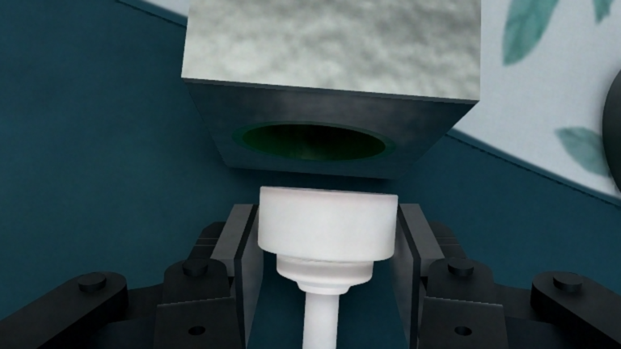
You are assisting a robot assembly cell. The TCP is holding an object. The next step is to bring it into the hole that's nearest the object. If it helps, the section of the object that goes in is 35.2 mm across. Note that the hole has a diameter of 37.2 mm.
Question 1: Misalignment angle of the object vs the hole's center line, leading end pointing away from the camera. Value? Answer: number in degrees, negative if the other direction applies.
-11
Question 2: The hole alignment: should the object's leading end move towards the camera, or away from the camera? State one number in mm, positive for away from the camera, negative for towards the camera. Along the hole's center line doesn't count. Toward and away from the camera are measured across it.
0.2
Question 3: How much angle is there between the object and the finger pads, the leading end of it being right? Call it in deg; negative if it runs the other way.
4
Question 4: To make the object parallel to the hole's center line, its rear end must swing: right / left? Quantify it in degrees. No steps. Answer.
0°
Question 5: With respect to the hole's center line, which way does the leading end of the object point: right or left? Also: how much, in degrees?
0°
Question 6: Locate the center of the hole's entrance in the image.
(313, 144)
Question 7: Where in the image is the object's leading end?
(328, 190)
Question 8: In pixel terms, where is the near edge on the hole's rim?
(313, 124)
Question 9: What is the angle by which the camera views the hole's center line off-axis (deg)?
76
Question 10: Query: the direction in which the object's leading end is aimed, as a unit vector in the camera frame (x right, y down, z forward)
[0.06, -1.00, 0.01]
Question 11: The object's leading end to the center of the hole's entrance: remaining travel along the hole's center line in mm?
11.9 mm
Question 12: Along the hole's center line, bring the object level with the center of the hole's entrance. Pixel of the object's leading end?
(331, 145)
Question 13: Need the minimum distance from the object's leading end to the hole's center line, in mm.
4.7
